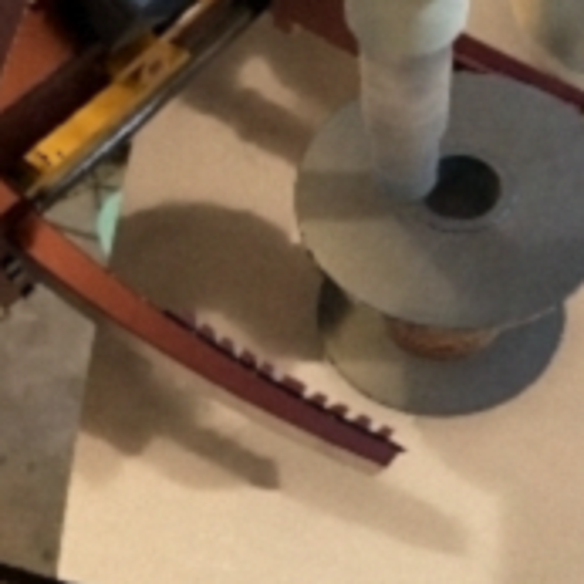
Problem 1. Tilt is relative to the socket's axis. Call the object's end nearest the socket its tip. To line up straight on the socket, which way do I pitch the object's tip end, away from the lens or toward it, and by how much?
Toward the lens, 3°
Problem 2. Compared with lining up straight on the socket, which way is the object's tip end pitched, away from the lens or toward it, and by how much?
Away from the lens, 3°
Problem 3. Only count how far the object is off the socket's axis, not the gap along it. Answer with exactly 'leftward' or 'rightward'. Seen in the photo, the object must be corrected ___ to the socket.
rightward
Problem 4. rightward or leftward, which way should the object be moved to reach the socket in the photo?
rightward
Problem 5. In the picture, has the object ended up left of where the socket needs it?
Yes
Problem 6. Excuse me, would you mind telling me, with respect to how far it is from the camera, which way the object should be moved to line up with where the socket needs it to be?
Farther from the camera
